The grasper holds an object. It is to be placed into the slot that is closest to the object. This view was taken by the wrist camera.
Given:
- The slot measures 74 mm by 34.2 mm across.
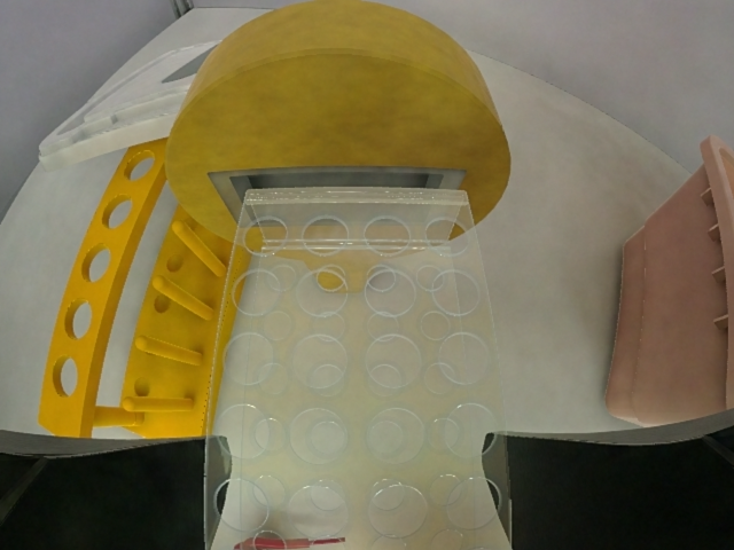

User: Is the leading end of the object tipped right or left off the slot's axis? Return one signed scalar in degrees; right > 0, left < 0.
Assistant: 0.9
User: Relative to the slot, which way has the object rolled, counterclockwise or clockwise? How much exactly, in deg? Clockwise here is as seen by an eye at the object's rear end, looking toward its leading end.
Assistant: counterclockwise, 0.6°
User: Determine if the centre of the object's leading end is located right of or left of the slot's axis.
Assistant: right
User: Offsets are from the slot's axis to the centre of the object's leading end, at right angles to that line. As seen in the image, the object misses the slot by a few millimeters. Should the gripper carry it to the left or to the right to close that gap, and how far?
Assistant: To the left, 7 mm
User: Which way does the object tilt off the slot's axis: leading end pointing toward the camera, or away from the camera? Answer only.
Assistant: away
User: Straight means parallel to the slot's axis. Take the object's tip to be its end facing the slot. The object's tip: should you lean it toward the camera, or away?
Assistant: toward
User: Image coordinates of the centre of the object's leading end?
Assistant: (356, 217)
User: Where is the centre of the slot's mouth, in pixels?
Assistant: (336, 199)
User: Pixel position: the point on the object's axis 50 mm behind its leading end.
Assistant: (356, 354)
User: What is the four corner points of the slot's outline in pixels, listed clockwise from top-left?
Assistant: (228, 176), (444, 174), (425, 222), (252, 223)
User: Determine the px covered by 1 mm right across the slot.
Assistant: 2.7
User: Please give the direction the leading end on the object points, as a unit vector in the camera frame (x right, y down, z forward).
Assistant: [-0.01, -0.88, 0.47]
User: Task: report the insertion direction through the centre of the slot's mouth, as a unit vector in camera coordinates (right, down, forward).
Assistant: [-0.02, -0.94, 0.34]
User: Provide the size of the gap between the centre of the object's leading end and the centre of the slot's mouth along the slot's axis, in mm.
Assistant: 8 mm
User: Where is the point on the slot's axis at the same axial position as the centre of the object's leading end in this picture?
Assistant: (336, 219)
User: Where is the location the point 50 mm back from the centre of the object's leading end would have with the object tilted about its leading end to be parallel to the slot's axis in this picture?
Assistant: (358, 359)
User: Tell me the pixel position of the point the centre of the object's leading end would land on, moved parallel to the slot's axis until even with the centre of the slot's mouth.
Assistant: (356, 198)
